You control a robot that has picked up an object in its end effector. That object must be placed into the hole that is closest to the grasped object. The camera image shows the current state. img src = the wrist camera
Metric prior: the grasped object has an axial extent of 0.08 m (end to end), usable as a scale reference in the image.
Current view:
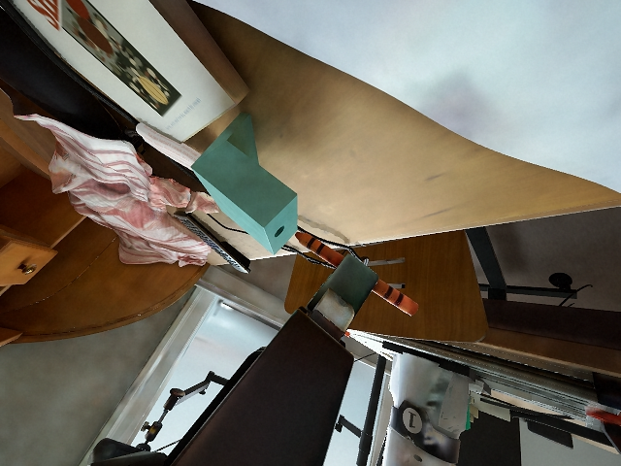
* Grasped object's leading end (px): (295, 233)
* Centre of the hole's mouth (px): (279, 231)
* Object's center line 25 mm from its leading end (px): (330, 255)
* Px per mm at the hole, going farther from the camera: 0.5
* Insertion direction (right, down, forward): [-0.77, -0.61, 0.19]
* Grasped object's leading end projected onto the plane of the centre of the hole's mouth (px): (285, 224)
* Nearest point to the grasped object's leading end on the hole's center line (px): (290, 240)

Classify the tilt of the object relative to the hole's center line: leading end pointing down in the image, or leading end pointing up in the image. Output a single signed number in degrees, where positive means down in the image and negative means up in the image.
6

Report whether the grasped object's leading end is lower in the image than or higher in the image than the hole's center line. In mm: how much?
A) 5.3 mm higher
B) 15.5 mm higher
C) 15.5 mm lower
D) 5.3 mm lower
A

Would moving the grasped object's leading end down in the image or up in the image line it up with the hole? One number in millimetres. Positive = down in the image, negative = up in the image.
5.3
